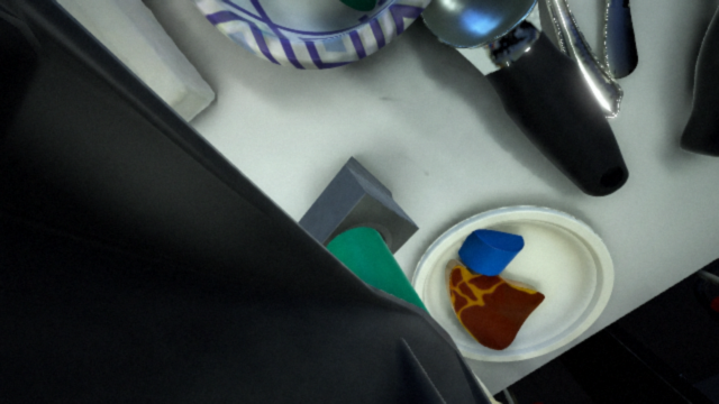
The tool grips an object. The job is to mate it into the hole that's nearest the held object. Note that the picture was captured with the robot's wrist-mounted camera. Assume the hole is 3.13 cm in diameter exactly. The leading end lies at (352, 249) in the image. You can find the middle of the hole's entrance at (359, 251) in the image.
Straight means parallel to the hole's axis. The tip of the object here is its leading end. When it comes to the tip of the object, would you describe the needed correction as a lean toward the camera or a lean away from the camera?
Away
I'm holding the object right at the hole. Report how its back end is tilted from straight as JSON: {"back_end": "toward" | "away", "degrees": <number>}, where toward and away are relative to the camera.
{"back_end": "away", "degrees": 6}
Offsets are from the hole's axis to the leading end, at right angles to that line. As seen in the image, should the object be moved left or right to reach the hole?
Right
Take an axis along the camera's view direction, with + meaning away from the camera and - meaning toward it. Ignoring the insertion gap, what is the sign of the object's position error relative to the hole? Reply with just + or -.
-
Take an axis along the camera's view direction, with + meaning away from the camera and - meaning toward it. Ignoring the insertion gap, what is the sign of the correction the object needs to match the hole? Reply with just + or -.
+
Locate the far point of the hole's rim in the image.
(367, 267)
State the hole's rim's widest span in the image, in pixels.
58 px
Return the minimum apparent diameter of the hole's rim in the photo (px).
38 px
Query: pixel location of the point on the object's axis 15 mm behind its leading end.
(365, 276)
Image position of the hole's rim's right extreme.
(385, 238)
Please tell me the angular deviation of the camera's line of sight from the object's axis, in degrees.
55°
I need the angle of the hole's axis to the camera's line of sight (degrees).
50°
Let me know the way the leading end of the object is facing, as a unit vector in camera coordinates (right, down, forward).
[-0.37, -0.59, 0.71]
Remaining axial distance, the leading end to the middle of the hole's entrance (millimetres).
8 mm
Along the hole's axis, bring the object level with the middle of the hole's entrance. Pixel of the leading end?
(347, 238)
